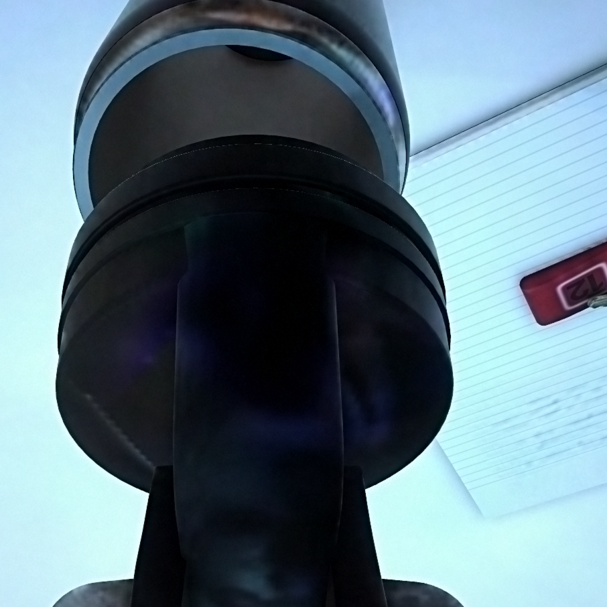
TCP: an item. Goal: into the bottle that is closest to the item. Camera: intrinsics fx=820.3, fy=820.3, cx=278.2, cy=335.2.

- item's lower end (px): (254, 271)
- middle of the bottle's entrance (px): (235, 193)
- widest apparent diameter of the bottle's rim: 298 px
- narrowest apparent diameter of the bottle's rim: 265 px
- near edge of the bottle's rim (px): (254, 45)
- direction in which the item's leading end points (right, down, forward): [-0.03, -0.74, 0.67]
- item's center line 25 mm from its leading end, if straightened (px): (246, 342)
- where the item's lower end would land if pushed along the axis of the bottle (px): (261, 212)
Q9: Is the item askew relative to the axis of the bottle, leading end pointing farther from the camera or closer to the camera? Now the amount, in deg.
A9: 10° closer
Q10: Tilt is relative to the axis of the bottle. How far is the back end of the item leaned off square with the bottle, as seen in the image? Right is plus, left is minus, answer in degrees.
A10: 5°
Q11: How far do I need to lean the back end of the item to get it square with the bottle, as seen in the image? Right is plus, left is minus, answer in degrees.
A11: -5°
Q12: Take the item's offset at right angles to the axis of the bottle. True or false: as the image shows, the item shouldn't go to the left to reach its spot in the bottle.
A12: False
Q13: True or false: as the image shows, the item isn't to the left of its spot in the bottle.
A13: True
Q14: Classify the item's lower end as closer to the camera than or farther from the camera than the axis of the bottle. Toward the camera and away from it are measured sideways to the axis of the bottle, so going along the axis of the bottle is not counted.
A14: farther
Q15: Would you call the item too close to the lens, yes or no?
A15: No
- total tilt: 11°
